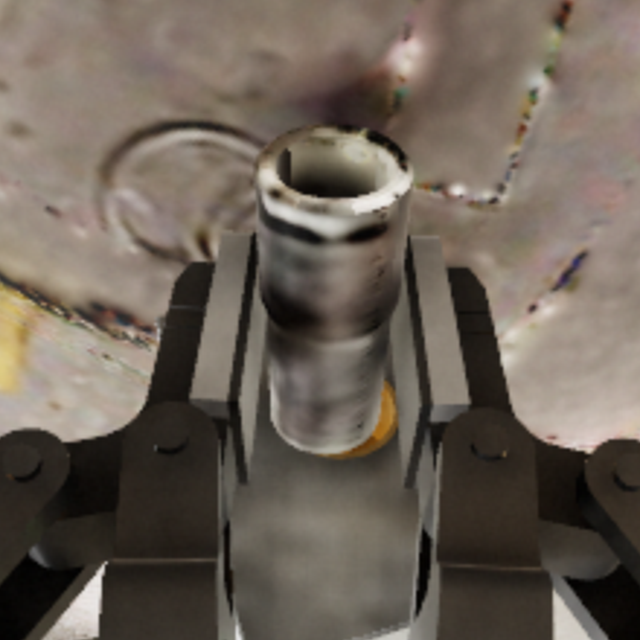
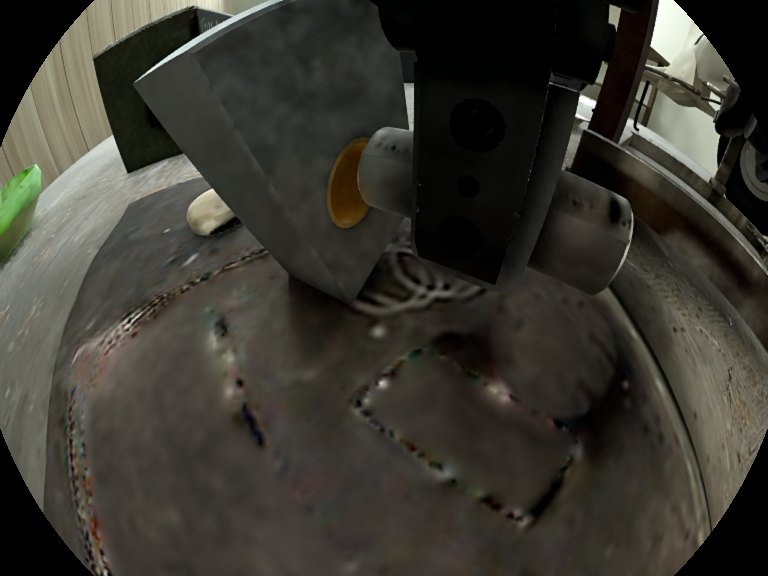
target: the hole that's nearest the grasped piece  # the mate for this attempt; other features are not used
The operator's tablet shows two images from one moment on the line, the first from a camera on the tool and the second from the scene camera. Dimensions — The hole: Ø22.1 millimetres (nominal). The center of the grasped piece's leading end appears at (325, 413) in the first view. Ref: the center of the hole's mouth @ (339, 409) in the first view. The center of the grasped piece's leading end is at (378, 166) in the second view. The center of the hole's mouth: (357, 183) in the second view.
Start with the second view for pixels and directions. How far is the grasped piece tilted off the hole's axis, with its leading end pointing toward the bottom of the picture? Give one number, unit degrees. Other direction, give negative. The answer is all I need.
1
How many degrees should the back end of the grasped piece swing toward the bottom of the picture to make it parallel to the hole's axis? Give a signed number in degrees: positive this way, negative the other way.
1
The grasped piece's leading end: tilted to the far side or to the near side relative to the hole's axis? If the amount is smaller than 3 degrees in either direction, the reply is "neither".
neither
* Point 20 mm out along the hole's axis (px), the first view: (342, 341)
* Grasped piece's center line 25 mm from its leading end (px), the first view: (328, 325)
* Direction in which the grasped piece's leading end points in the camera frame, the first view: [0.01, 0.82, 0.57]
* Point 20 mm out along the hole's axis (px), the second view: (427, 204)
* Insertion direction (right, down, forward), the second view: [-0.87, -0.38, 0.32]
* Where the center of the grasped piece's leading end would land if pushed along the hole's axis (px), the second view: (363, 162)
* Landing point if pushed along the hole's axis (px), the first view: (324, 428)
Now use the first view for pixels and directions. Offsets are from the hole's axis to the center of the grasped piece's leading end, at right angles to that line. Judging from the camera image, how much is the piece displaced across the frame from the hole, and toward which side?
3 mm toward the left
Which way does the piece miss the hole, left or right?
left
